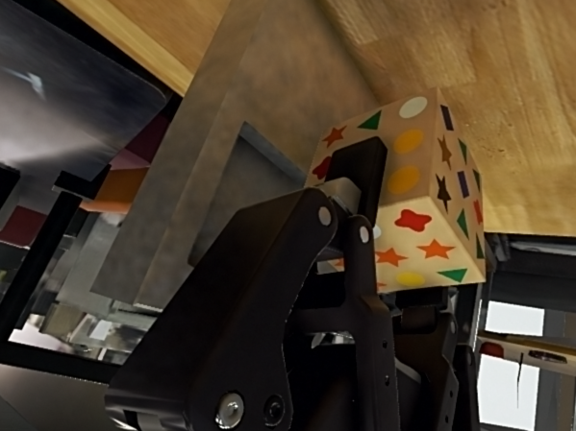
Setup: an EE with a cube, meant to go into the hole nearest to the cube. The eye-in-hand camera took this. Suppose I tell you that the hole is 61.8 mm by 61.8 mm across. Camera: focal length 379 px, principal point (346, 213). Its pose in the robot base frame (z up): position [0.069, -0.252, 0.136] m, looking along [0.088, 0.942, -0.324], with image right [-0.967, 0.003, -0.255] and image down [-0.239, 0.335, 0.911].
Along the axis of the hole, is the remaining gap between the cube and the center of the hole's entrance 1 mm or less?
No
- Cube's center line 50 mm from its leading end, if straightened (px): (447, 219)
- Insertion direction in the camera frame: [-0.85, -0.05, 0.52]
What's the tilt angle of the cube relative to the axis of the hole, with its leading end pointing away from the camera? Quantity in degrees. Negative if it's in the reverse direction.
2
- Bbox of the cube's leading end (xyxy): [287, 130, 378, 294]
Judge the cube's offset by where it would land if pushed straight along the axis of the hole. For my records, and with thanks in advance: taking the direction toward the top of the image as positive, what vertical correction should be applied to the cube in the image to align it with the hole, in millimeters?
-5 mm
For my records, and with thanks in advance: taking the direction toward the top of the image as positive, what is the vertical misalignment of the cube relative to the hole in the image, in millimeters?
+5 mm
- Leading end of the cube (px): (341, 213)
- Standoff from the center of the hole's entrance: 22 mm
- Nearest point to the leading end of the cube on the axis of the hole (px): (307, 222)
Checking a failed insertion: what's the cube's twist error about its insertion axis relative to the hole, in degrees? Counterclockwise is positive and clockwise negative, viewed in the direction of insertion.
-12°
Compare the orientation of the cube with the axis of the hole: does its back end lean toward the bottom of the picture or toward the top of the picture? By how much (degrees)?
Up, 14 degrees
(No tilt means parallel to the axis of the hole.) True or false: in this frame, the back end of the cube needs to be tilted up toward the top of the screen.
False
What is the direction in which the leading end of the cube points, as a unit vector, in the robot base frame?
[0.80, 0.56, 0.22]
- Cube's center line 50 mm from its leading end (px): (444, 188)
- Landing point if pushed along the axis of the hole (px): (304, 210)
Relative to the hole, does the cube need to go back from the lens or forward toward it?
Forward toward the lens, 26 mm.
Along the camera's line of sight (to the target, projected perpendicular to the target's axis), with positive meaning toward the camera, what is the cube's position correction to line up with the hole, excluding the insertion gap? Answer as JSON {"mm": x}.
{"mm": 26}
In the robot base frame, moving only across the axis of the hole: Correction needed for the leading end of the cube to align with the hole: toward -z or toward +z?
+z
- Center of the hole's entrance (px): (267, 219)
